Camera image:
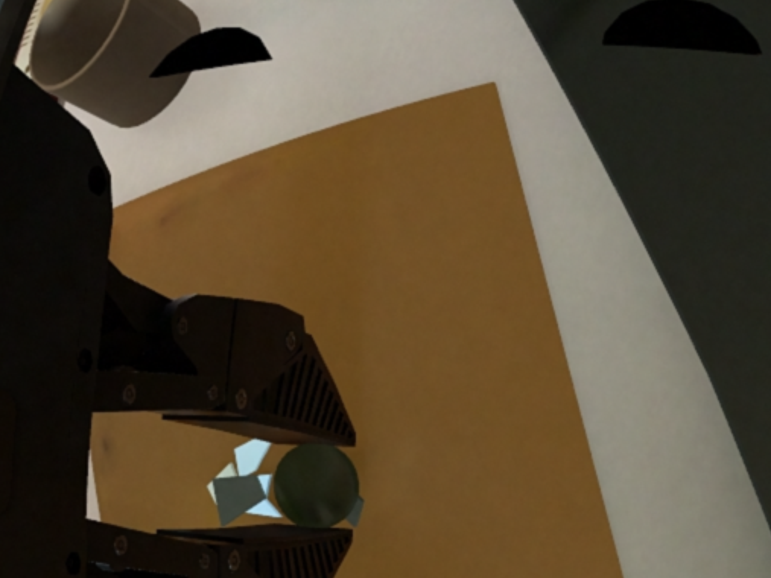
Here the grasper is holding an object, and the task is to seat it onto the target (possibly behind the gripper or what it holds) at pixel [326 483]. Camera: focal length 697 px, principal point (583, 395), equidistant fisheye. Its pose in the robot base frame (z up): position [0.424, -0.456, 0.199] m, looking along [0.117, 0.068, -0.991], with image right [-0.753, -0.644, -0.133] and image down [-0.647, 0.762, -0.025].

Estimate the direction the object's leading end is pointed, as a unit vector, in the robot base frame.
[0.14, 0.13, -0.98]
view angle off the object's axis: 19°
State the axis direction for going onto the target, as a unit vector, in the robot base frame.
[0.00, 0.00, -1.00]
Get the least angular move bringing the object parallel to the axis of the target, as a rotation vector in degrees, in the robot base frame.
[-7, 8, 0]
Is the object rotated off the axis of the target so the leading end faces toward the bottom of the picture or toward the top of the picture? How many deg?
up, 2°
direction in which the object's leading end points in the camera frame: [-0.06, 0.03, 1.00]
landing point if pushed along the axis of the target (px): (327, 483)
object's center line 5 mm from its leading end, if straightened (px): (311, 486)
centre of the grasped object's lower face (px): (319, 484)
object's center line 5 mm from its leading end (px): (314, 486)
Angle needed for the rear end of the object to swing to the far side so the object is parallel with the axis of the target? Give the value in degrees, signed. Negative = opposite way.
11
